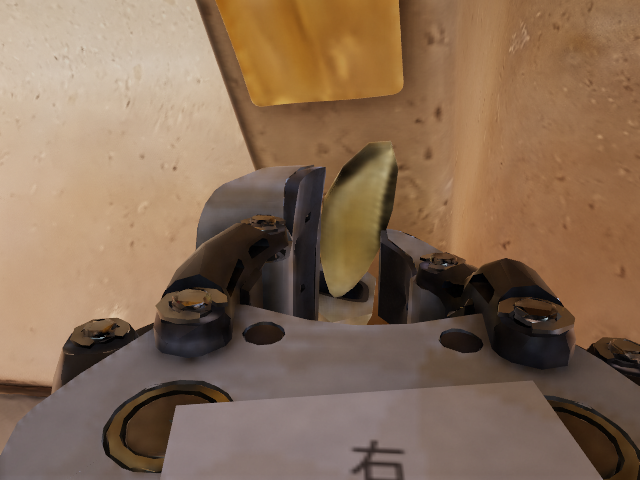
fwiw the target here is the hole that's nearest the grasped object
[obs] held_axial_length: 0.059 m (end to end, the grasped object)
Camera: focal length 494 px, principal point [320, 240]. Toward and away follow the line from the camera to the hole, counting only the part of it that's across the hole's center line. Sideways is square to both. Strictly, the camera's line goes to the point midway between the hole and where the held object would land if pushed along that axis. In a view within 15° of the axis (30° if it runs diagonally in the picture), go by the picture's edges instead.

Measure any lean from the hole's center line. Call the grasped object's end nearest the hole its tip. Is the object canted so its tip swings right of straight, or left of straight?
Right
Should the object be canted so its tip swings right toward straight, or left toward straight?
Left
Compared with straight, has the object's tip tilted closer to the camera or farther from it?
Closer to the camera.
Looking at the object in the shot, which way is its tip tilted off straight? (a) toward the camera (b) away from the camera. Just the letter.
a
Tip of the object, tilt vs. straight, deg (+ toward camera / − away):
5.2°
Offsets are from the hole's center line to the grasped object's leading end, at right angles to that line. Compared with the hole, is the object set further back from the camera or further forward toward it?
Further forward
